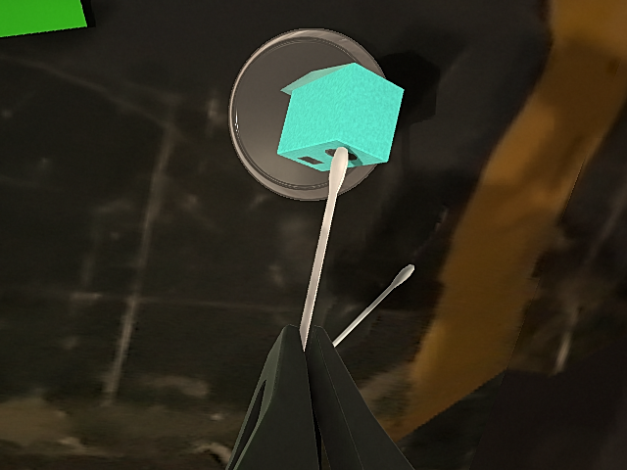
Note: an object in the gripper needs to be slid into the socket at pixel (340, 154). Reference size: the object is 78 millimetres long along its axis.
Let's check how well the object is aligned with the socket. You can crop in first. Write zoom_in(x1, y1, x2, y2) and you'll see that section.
zoom_in(250, 90, 410, 250)
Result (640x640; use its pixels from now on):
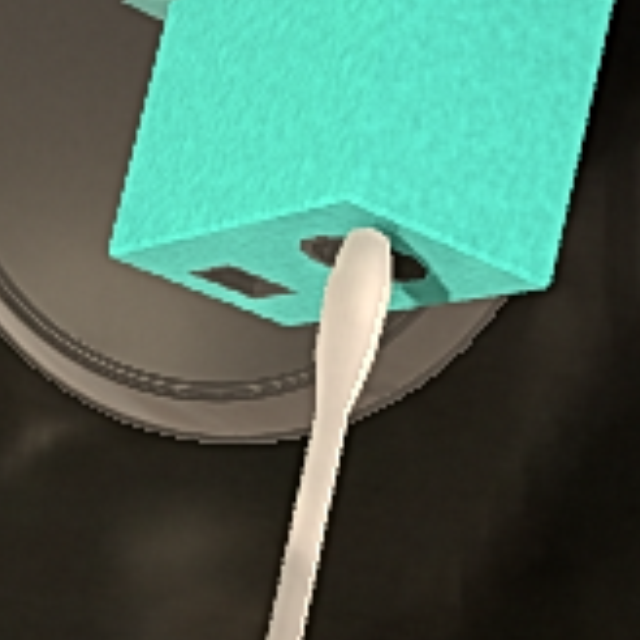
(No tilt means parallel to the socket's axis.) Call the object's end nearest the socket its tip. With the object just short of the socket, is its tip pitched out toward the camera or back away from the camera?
Back away from the camera
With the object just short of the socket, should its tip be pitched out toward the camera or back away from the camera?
Out toward the camera
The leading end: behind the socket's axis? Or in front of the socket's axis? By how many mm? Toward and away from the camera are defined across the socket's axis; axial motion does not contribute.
In front, 9.5 mm
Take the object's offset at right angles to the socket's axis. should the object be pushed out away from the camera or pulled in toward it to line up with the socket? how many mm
pushed out away from the camera, 9.5 mm
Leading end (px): (371, 228)
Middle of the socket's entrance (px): (363, 259)
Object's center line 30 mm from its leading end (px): (294, 591)
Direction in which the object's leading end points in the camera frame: [0.20, -0.91, 0.37]
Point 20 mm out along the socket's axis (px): (306, 501)
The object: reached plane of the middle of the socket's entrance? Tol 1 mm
Yes
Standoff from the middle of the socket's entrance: 0.1 mm
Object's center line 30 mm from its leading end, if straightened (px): (280, 615)
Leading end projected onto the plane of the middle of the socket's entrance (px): (371, 226)
